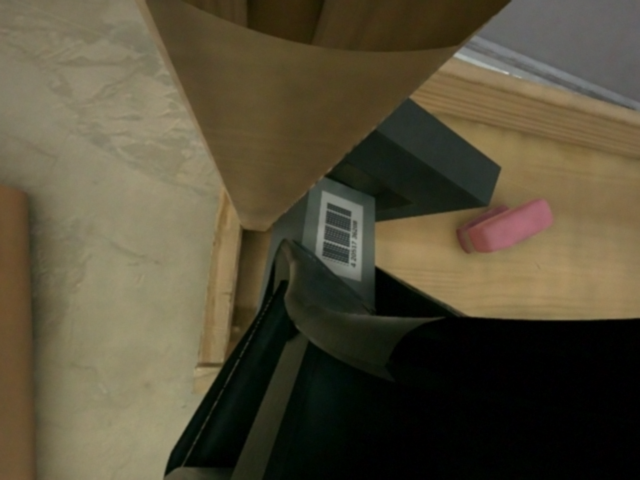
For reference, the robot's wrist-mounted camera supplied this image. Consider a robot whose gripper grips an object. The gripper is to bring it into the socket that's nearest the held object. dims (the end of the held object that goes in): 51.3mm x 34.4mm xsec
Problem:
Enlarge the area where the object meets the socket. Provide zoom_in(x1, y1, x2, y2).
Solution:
zoom_in(240, 60, 470, 290)
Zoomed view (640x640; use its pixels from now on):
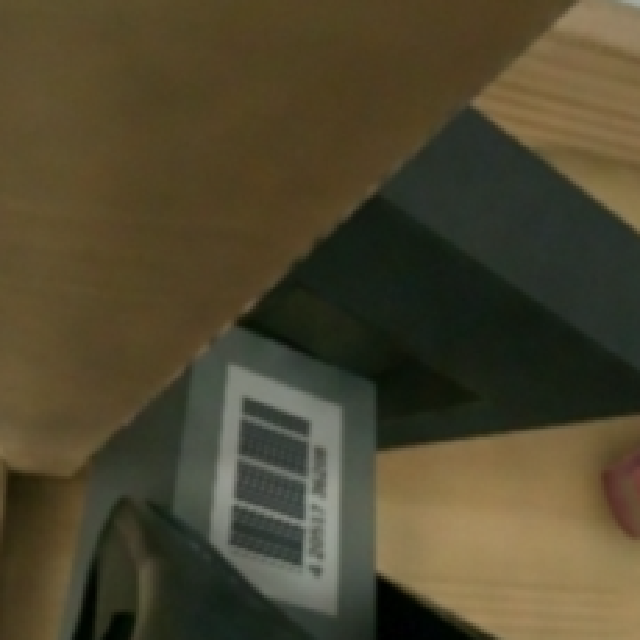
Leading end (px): [222, 420]
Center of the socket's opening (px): [321, 373]
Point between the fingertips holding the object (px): [287, 514]
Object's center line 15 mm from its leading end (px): [215, 487]
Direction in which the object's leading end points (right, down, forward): [0.09, -0.86, 0.50]
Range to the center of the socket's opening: 15.9 cm
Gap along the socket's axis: 16.4 mm
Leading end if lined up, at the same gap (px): [289, 448]
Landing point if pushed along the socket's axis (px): [255, 345]
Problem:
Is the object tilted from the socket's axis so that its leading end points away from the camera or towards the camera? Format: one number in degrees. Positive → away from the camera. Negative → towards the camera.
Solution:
22.0
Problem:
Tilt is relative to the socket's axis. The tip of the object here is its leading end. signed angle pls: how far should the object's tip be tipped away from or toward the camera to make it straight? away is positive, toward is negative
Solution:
-22.0°
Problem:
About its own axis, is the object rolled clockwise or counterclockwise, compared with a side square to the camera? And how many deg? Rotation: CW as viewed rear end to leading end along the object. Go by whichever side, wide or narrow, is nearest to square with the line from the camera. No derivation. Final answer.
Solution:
24.2° clockwise
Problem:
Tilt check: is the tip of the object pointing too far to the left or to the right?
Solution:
left
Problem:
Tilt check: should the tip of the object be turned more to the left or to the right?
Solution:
right
